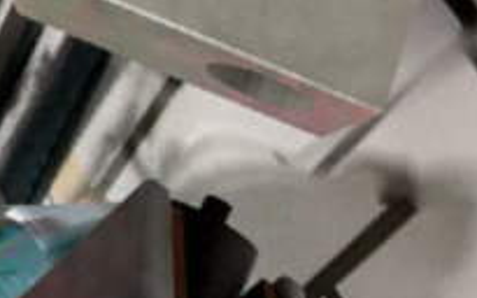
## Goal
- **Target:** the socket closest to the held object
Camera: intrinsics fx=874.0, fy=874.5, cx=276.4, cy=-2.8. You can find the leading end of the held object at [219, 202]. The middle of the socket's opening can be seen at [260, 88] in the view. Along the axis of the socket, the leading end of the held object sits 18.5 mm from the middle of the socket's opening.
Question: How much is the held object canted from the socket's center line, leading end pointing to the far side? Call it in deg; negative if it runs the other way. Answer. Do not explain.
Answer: 10
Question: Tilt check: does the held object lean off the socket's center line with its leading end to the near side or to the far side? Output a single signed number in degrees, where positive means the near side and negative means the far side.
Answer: -10
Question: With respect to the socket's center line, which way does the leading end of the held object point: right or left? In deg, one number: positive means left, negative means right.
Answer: -7
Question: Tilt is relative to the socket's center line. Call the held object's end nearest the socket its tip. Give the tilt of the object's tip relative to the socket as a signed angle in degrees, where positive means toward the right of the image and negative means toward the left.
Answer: +7°
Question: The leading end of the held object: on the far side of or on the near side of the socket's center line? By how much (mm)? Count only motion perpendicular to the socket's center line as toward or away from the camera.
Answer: Near side, 8.0 mm
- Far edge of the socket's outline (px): [256, 99]
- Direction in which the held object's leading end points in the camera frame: [0.43, -0.77, 0.47]
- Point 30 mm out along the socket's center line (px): [185, 285]
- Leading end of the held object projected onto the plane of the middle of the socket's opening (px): [267, 77]
